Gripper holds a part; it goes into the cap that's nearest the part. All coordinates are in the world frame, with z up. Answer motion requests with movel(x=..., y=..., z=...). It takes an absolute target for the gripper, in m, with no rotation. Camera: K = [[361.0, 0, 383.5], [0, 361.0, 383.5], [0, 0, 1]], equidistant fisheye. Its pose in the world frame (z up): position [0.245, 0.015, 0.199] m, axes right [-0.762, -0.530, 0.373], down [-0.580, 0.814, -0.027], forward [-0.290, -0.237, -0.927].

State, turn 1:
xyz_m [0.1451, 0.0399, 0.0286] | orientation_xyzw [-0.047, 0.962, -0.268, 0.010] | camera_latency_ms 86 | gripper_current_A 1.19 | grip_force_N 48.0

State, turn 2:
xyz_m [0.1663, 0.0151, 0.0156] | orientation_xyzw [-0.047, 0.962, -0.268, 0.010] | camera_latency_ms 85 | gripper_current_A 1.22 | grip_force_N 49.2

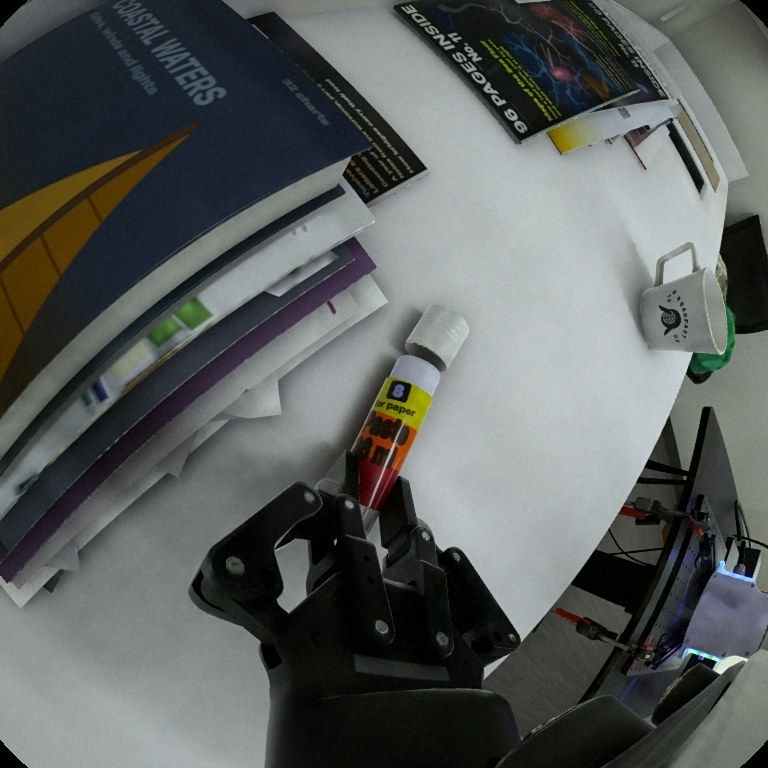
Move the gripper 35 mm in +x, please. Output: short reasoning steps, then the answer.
Now at [0.1663, 0.0151, 0.0156]
Move by [0.0350, 0.0000, 0.0000]
x: 0.1663 + 0.0350 = 0.2013
y: 0.0151 + 0.0000 = 0.0151
z: 0.0156 + 0.0000 = 0.0156
Final answer: movel(x=0.2013, y=0.0151, z=0.0156)

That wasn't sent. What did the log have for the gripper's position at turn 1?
[0.1451, 0.0399, 0.0286]
